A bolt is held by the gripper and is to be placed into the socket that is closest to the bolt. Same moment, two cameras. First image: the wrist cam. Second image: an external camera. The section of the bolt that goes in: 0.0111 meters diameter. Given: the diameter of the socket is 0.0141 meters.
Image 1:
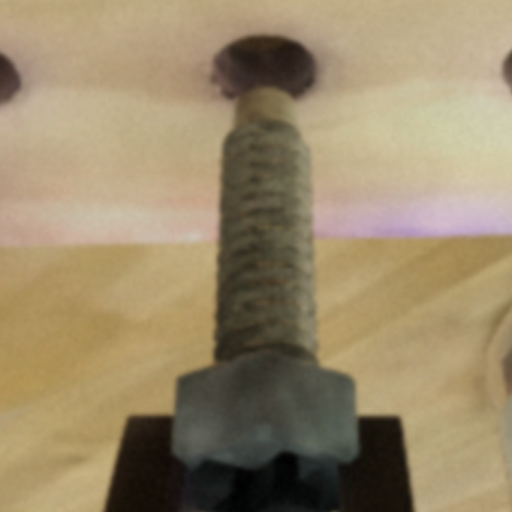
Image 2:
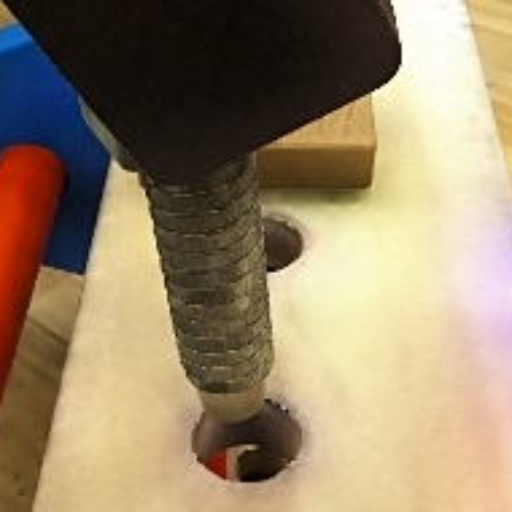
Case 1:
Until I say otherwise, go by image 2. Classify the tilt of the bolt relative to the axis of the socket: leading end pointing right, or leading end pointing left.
Right

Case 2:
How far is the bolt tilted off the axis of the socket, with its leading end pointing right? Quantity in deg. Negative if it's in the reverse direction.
+4

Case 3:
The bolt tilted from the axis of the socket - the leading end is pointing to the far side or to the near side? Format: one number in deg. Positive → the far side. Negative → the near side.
+1

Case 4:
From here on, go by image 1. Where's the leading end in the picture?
(266, 106)

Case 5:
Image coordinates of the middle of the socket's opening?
(263, 71)

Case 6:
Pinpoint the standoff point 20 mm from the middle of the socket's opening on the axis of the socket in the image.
(267, 192)

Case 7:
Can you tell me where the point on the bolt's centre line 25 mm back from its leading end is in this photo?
(265, 266)

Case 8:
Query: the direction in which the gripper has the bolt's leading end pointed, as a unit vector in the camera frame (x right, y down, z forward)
[0.01, -0.68, 0.74]

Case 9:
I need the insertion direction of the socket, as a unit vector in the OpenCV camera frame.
[-0.02, -0.73, 0.69]

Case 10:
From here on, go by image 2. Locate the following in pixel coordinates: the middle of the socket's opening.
(246, 437)

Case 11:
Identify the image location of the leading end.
(233, 399)

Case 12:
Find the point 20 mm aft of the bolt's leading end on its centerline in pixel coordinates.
(216, 283)

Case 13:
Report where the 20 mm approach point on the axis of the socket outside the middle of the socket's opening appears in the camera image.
(243, 329)

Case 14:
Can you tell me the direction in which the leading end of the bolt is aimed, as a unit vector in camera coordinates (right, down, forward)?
[0.12, 0.65, 0.75]

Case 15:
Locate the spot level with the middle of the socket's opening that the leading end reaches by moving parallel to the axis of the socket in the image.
(235, 436)

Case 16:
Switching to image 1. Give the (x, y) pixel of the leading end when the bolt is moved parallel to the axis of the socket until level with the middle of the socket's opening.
(264, 64)

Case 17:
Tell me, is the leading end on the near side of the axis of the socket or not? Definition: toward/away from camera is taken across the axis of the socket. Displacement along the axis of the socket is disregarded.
Yes

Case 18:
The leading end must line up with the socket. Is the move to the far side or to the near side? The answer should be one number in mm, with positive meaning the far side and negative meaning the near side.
+1.5
